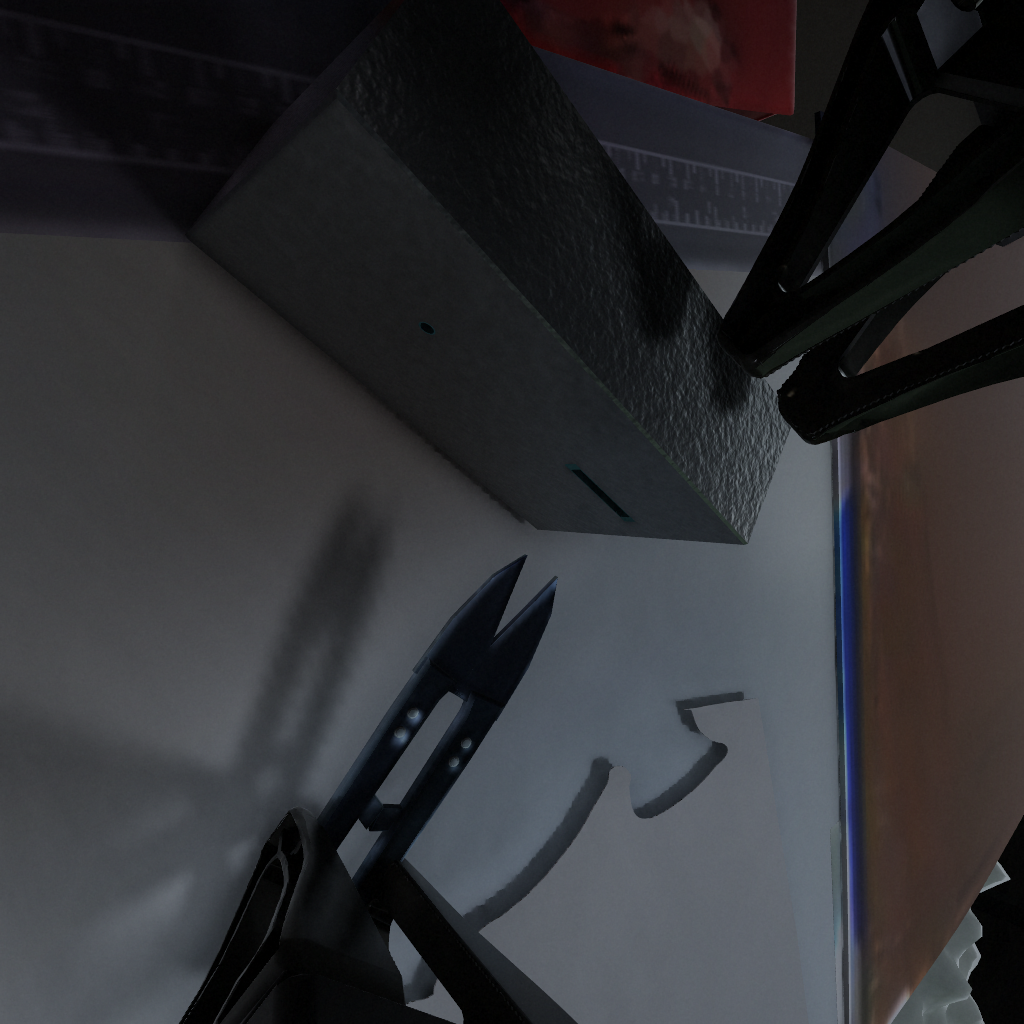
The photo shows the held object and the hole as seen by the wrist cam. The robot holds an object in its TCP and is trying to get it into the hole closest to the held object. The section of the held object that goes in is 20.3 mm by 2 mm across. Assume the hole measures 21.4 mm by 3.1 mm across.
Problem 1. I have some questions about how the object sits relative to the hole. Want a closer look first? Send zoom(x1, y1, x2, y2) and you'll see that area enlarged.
zoom(310, 360, 890, 940)
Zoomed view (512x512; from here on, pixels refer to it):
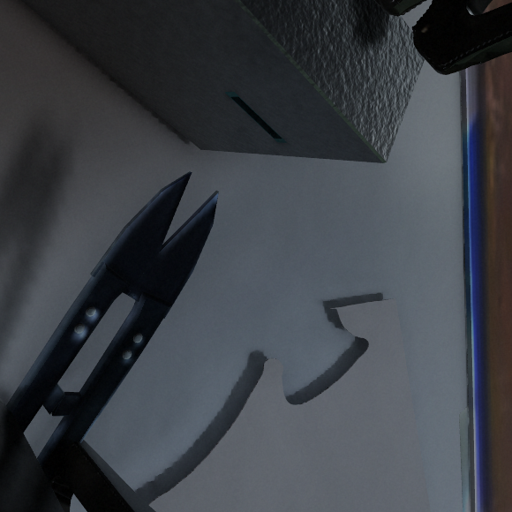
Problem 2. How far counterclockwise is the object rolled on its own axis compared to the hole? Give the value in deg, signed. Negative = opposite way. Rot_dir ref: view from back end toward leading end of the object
13.3
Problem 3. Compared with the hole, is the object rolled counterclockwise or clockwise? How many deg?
13.3° counterclockwise
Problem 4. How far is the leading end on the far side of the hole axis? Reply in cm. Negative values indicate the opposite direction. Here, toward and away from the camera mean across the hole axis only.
0.15
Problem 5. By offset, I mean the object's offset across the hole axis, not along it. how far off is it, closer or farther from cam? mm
farther, 1.5 mm
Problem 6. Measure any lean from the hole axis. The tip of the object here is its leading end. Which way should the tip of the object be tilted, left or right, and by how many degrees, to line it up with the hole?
Left, 8.2 degrees
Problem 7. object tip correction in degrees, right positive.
-8.2
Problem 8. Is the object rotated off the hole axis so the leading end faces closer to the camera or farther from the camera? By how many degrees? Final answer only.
11.8° closer
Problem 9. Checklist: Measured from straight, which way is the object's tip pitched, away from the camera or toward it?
The tip is pitched 11.8° toward the camera.
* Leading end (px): (204, 181)
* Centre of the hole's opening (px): (257, 118)
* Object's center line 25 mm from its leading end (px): (152, 259)
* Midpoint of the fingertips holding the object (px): (20, 429)
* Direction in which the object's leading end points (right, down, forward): [0.55, -0.83, 0.11]
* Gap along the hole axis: 2.26 cm
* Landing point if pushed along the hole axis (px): (237, 111)
